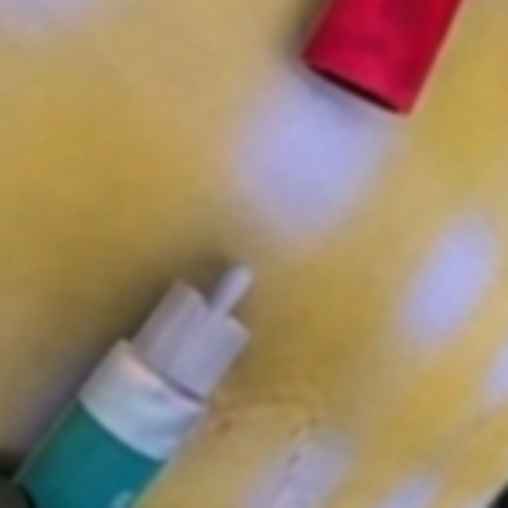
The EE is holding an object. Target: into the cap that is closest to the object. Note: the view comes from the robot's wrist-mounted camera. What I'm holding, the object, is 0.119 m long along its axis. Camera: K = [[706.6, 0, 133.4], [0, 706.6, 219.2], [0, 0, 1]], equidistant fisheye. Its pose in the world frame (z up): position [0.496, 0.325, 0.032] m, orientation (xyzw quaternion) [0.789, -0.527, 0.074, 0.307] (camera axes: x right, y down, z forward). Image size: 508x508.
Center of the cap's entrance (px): (353,87)
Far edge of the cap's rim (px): (350,91)
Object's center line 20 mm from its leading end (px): (158,383)
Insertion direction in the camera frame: [0.43, -0.88, -0.21]
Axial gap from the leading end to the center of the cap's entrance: 27.0 mm
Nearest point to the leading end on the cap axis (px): (259,269)
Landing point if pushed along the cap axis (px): (341,81)

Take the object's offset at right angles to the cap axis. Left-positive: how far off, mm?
1.8 mm

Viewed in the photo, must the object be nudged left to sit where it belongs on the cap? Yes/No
No

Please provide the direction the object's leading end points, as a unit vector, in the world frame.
[0.97, -0.25, -0.06]

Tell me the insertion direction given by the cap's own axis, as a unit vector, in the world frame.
[1.00, 0.00, 0.00]

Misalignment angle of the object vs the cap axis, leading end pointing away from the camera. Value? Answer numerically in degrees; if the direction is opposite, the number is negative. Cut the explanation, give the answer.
13

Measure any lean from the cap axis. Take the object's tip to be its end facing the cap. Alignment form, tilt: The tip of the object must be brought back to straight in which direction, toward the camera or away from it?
The tip must be brought back 13° toward the camera.

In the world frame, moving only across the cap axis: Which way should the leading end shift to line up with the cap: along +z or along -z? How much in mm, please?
1.3 mm +z

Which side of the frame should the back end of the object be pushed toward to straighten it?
Right

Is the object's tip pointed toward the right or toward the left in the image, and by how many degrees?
Toward the right, 7°

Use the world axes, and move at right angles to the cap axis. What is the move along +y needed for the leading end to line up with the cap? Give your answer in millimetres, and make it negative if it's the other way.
-1.2

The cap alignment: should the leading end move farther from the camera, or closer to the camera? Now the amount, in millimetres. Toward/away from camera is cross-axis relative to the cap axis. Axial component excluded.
Hard to tell from this view: somewhere between 3.0 mm closer and 16.0 mm farther. I'd look again from closer, or from another side.
